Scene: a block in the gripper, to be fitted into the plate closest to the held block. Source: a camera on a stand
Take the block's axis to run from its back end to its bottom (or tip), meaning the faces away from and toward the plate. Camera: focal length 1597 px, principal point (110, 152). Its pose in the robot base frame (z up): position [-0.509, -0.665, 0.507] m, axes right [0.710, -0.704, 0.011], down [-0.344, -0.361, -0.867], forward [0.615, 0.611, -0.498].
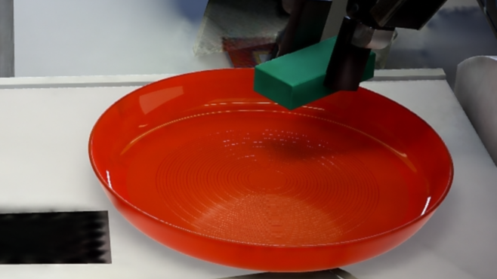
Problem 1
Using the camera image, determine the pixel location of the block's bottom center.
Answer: (313, 84)
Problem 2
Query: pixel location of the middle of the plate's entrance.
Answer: (270, 151)
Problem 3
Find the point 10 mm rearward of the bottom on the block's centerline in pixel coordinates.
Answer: (315, 67)
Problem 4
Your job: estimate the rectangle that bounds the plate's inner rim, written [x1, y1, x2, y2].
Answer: [94, 72, 449, 248]
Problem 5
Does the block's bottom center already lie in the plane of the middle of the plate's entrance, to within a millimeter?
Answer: No
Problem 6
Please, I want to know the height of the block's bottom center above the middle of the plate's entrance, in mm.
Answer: 21.7
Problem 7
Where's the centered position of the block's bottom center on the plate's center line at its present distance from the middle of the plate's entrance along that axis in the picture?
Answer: (273, 114)
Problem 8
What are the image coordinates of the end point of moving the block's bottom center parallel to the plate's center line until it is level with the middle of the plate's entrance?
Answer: (310, 121)
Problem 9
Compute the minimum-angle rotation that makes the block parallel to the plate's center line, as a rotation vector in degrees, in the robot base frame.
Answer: [0, 0, 0]
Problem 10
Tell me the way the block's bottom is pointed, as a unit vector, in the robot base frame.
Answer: [0.00, 0.00, -1.00]
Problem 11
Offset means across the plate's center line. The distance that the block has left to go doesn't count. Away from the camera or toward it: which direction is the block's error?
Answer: Away from the camera.
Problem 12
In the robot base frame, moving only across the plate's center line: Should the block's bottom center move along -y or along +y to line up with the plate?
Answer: -y
